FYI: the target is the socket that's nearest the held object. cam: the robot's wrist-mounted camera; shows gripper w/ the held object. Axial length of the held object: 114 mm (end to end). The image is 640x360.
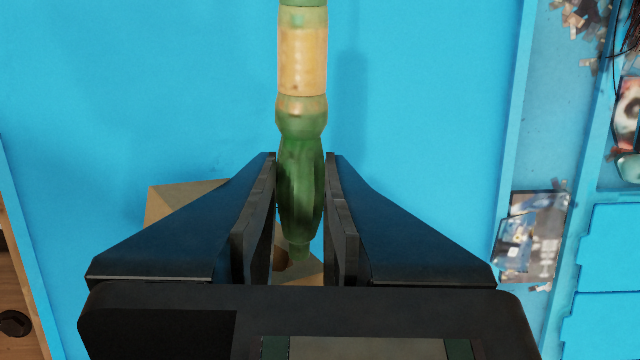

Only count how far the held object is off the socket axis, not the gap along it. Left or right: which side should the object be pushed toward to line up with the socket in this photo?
left
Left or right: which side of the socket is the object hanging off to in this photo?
right
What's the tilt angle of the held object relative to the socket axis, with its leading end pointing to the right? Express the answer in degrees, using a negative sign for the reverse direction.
13
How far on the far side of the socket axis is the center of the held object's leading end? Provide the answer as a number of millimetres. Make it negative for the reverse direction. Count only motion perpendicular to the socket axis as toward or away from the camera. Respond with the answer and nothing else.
-13.5
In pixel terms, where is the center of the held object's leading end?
(299, 256)
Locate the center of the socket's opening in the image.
(269, 256)
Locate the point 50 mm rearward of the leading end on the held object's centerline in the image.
(301, 104)
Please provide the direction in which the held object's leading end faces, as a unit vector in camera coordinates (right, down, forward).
[-0.03, 0.92, 0.40]
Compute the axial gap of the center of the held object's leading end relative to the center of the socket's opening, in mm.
11.9 mm
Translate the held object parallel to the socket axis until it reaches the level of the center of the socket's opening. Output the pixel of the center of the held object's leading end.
(290, 285)
